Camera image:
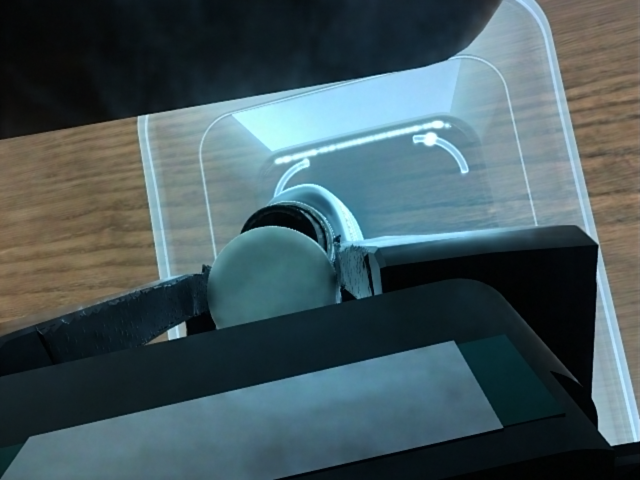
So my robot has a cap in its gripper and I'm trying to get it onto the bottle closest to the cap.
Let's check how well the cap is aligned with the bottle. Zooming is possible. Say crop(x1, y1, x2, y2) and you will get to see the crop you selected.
crop(140, 100, 440, 400)
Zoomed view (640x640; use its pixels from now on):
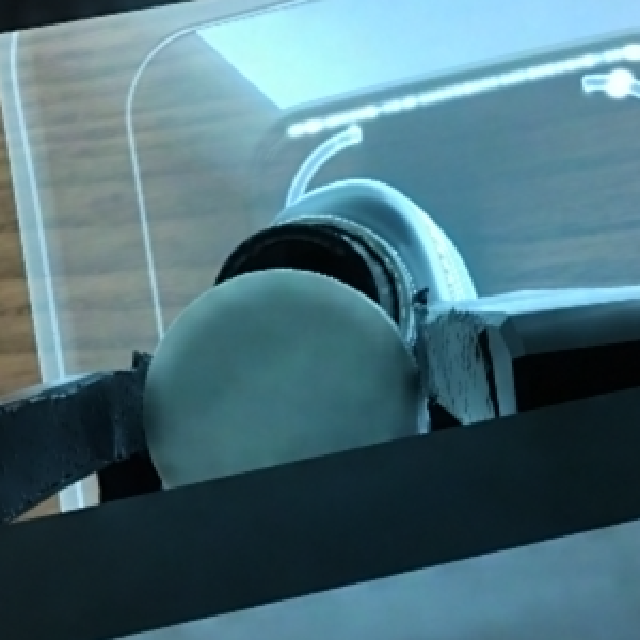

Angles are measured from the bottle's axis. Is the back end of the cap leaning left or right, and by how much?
Right, 9°

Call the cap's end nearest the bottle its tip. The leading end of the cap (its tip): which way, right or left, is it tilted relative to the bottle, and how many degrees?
Left, 9°

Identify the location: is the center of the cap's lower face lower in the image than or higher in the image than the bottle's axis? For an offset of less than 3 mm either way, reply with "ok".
lower
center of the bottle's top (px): (292, 310)
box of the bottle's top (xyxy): [208, 222, 379, 399]
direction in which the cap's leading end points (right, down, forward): [0.03, 0.06, 1.00]
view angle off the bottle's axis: 16°
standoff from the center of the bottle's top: 19 mm
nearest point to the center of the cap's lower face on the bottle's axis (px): (248, 306)
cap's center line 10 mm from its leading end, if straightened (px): (271, 407)
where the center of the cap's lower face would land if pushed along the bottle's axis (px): (334, 393)
